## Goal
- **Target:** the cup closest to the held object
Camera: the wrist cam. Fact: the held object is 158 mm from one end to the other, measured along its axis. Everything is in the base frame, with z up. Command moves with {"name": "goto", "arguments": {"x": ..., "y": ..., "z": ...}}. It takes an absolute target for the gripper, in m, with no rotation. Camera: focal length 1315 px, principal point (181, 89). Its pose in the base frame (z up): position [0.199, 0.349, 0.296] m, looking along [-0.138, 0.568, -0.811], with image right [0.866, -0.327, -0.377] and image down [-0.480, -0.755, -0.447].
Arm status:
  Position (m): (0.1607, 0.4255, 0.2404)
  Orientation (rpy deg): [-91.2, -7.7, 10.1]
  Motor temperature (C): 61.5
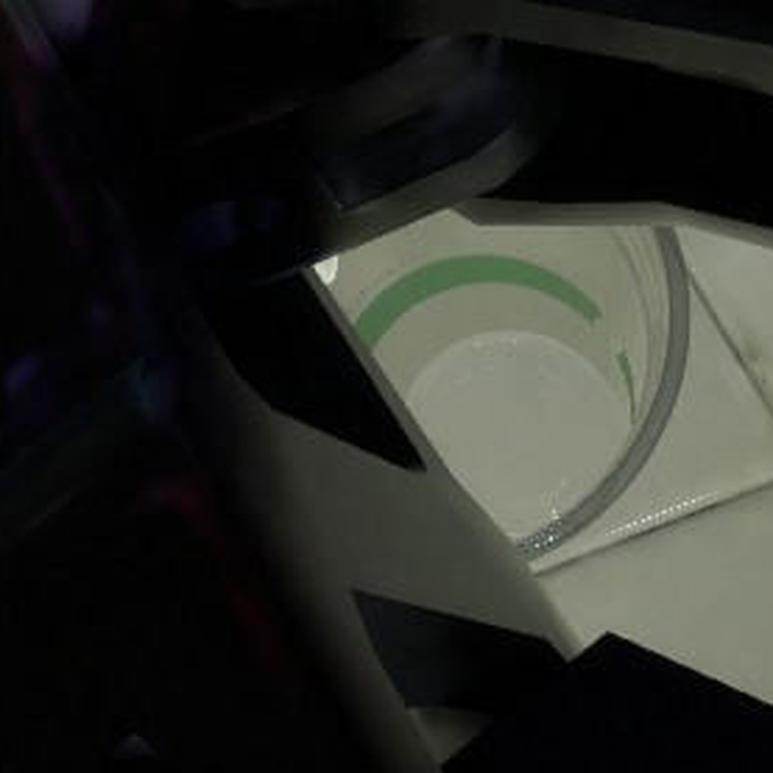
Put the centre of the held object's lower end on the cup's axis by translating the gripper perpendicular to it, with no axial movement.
{"name": "goto", "arguments": {"x": 0.1677, "y": 0.4313, "z": 0.2404}}
